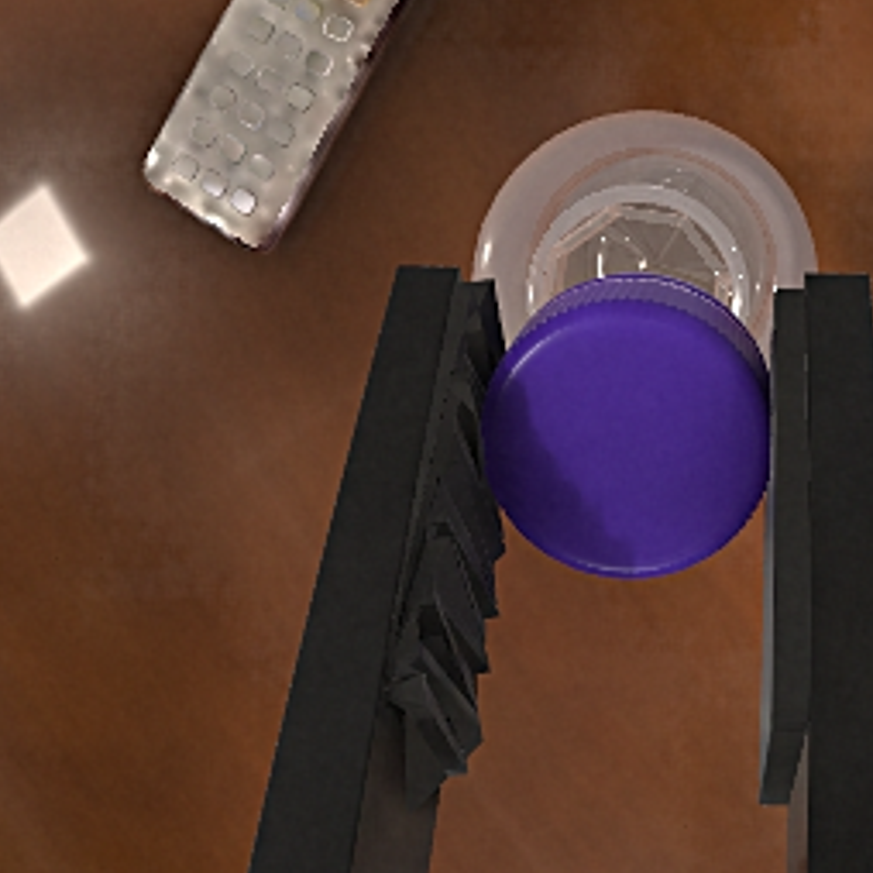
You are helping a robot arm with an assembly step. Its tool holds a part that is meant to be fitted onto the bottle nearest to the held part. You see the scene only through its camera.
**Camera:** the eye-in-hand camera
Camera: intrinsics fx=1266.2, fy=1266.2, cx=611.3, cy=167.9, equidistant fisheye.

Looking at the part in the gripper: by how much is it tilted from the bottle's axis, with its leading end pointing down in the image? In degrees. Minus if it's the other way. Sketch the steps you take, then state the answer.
Leading end at (636, 402)
10 mm back along its center line: (629, 429)
If it were straight, that would be at (634, 414)
The difference has a component of 14.9 px down in the image
At about 9.53 px/mm, that's 14.9 / 9.53 = 1.6 mm
Its back end leans asin(1.6 / 10) = 9° that way, so its leading end points up in the image
Answer: -9

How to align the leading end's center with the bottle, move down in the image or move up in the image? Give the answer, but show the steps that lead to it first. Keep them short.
Leading end at (636, 402), bottle at (633, 301)
Gap along the axis ≈ 18.0 mm
Pushed straight on, it lands at (641, 383)
Its miss has a component of 81.7 px down in the image
Scale that way ≈ 7.96 px/mm
Offset = 81.7 / 7.96 = 10.3 mm
Answer: up
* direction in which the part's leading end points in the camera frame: [0.09, -0.10, 0.99]
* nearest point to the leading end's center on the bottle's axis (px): (628, 310)
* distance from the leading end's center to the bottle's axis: 10.3 mm
